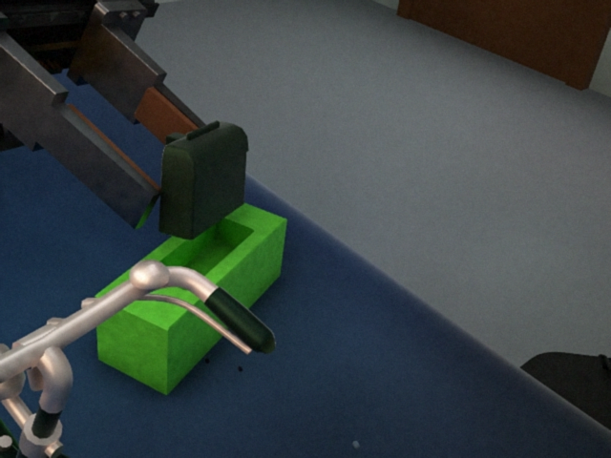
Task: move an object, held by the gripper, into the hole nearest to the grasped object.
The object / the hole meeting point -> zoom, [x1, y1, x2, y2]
[80, 30, 380, 330]
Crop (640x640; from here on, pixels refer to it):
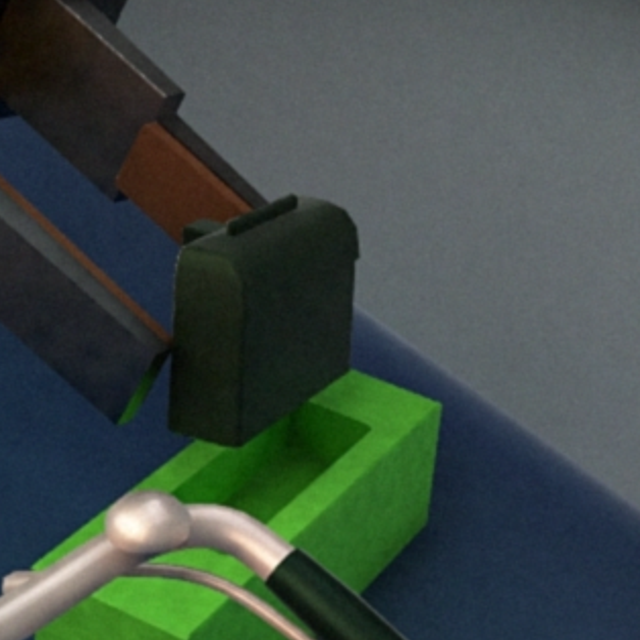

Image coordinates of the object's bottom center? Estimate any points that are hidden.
(263, 400)

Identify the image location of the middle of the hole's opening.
(263, 470)

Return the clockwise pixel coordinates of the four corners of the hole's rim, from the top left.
(138, 518), (293, 394), (374, 427), (228, 558)

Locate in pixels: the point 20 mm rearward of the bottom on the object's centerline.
(271, 291)

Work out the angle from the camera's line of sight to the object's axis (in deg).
66.7 degrees

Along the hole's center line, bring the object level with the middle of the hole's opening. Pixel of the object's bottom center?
(261, 455)

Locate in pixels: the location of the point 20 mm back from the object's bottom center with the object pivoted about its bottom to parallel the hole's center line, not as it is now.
(268, 300)

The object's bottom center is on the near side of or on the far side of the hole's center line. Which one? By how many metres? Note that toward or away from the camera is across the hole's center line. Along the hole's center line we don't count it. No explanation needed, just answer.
far side, 0.004 m

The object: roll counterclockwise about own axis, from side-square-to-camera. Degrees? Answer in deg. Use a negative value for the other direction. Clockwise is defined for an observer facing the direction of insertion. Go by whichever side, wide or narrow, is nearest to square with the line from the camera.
-26.8

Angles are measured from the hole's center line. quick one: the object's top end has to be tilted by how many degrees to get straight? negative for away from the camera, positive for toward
+10.2°

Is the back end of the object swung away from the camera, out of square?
Yes

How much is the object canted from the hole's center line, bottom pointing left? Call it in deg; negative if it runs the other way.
1.1

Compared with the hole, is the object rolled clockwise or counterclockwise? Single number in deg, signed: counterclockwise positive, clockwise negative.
4.8

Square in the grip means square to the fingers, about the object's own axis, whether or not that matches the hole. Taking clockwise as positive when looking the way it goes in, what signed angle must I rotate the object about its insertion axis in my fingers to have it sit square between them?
7.1°

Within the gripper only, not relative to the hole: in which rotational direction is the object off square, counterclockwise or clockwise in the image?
Counterclockwise
